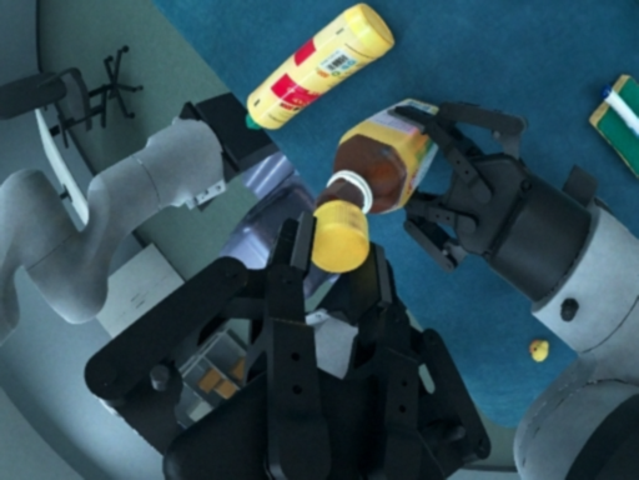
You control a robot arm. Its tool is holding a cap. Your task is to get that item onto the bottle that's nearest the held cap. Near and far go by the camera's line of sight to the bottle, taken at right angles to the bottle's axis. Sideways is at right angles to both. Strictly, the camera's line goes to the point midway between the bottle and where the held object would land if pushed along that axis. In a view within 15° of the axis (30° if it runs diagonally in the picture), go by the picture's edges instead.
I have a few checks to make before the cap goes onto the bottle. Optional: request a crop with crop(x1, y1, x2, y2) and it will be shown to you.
crop(290, 150, 420, 280)
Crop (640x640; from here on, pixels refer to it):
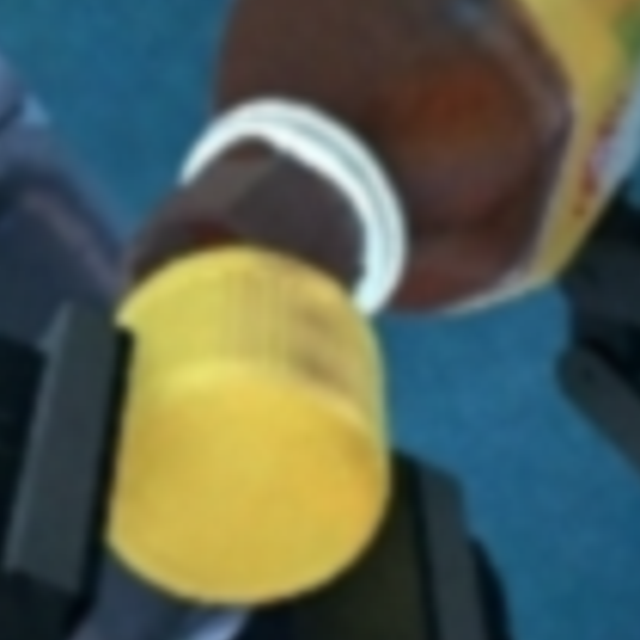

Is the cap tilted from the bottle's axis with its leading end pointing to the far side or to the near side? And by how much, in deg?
far side, 16°

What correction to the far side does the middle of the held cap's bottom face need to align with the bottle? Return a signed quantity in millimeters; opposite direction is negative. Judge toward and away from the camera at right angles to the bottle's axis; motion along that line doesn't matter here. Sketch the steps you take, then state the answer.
Leading end at (236,372), bottle at (211,301)
Gap along the axis ≈ 12.2 mm
Pushed straight on, it lands at (288,313)
Its miss has a component of 44.2 px to the near side
Scale that way ≈ 6.68 px/mm
Offset = 44.2 / 6.68 = 6.6 mm
=> 6.6

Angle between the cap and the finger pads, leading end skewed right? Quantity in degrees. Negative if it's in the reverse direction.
1

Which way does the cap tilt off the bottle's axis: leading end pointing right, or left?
left

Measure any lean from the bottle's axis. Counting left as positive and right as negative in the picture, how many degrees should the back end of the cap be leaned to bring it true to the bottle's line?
21°
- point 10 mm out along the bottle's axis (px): (167,346)
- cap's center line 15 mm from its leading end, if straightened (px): (163,455)
